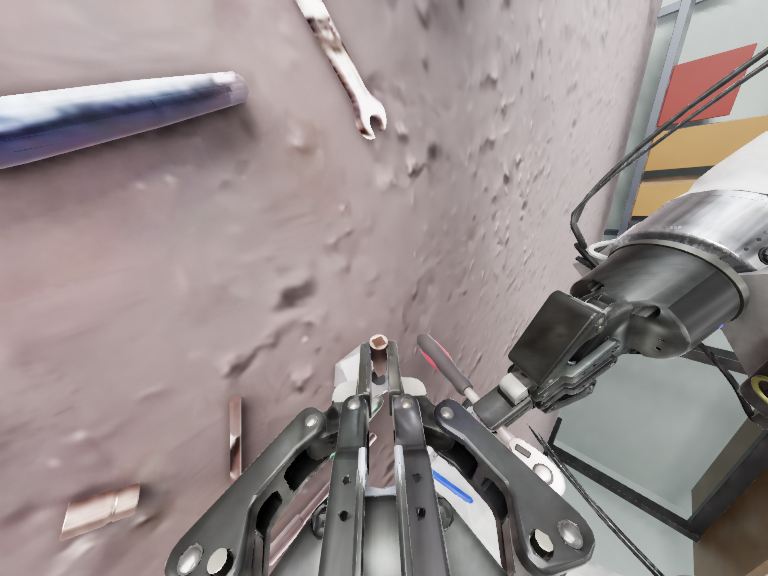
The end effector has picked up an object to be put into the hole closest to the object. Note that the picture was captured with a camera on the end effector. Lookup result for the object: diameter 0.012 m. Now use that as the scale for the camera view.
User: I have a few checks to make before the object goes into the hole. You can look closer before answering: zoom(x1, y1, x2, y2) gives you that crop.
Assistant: zoom(340, 300, 440, 400)
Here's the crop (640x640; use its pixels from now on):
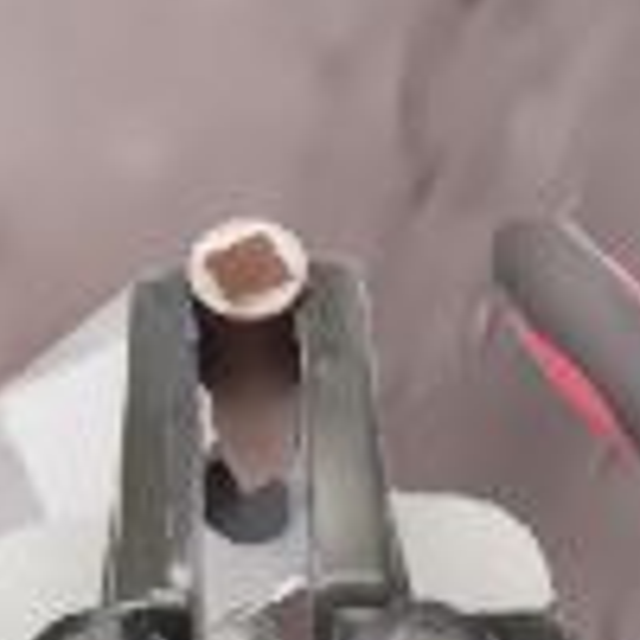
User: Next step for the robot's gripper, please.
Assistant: Swing the object's rear end 6 deg right and 22 deg down in the image, pivoting on its leading end. Shift the object 0.6 mm down in the image. Then guide it straight in.
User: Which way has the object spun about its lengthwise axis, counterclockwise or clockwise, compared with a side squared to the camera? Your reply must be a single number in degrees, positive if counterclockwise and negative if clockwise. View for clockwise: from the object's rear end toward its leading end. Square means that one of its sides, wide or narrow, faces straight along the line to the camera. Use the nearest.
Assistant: 25
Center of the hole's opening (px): (251, 485)
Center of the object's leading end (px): (256, 459)
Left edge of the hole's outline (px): (194, 484)
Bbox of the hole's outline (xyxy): [194, 427, 307, 546]
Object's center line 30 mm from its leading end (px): (248, 292)
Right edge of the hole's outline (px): (307, 486)
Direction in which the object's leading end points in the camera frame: [0.01, 0.76, 0.65]
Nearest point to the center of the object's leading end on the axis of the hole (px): (260, 466)
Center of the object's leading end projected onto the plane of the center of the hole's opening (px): (247, 479)
